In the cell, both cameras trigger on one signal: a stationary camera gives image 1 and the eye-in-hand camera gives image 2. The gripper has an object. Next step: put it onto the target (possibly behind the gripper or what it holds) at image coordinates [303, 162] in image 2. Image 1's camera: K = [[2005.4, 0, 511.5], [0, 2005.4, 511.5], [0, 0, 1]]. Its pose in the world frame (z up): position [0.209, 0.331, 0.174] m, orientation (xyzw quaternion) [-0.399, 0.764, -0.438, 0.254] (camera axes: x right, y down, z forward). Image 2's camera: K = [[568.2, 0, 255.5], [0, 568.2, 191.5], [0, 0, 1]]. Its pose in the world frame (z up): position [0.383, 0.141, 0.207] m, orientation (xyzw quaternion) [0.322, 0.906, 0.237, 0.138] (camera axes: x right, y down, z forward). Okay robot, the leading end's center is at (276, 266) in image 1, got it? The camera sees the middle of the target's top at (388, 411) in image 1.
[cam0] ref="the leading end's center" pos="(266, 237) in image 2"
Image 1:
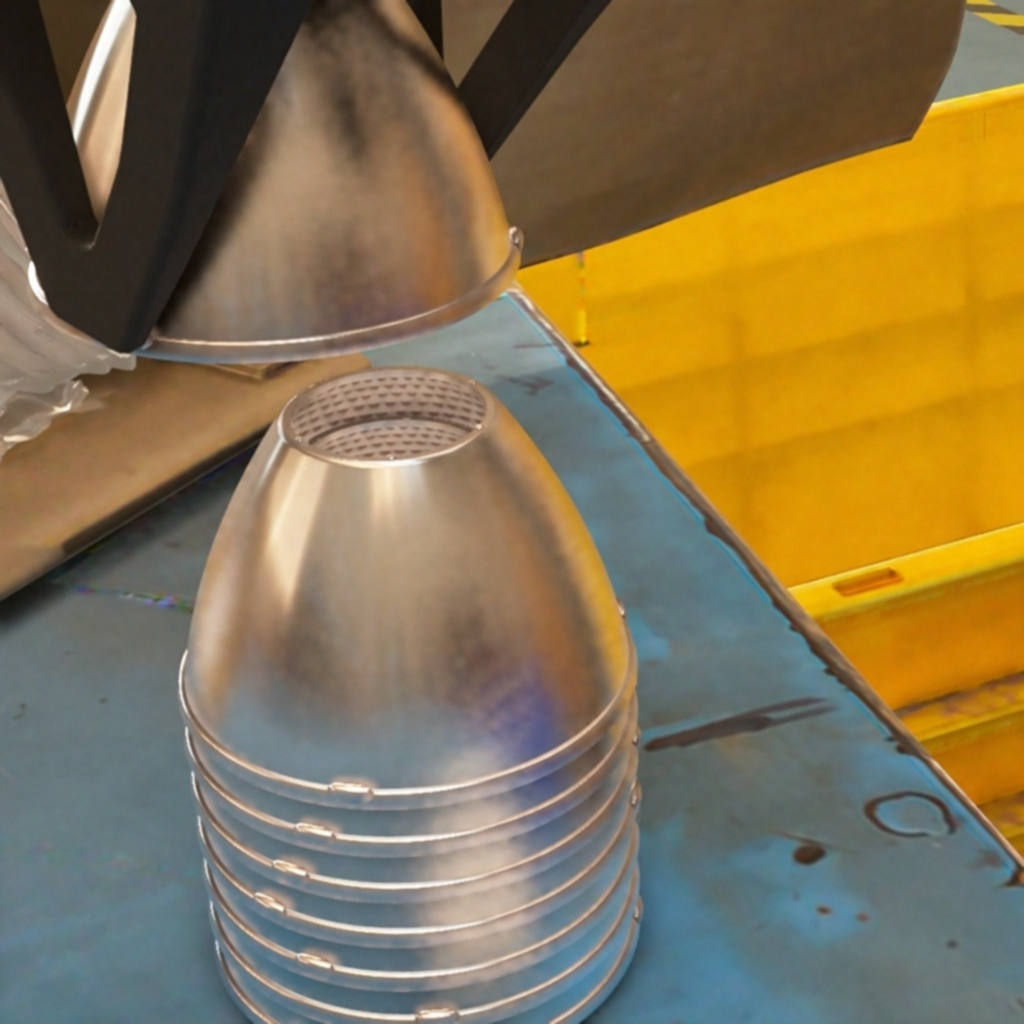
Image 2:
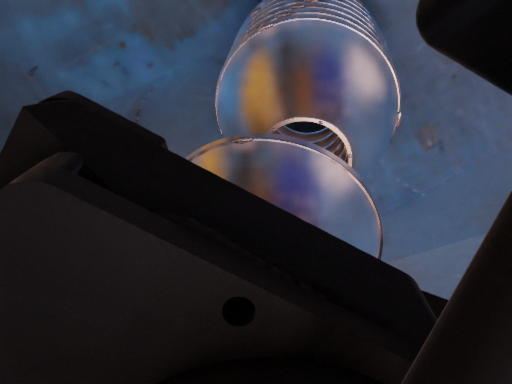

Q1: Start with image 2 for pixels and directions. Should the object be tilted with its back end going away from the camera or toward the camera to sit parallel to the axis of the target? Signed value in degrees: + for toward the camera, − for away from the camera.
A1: -1

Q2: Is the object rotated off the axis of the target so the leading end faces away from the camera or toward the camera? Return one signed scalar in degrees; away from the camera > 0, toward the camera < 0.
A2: 1

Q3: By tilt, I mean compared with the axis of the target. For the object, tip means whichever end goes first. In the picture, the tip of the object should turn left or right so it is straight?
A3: left

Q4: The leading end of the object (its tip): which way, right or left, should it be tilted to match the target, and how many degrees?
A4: Left, 2°

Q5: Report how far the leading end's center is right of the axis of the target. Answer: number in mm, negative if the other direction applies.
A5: -9.2

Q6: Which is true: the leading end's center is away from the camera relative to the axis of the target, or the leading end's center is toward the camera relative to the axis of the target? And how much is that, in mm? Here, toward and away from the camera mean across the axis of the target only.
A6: away, 17.8 mm
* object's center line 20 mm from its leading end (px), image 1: (265, 133)
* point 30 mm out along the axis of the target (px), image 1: (373, 216)
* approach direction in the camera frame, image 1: [0.04, 0.87, 0.49]
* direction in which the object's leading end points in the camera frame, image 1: [0.02, 0.88, 0.47]
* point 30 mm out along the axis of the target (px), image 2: (300, 213)
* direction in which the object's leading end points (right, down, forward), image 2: [0.12, -0.51, 0.85]
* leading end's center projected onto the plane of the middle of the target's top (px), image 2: (270, 205)
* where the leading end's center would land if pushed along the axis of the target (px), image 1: (288, 379)

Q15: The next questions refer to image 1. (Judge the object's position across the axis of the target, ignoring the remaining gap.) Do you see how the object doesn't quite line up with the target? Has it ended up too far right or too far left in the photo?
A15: It's ended up too far left.

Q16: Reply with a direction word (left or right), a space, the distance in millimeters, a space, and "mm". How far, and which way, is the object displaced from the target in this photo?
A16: left 14.3 mm
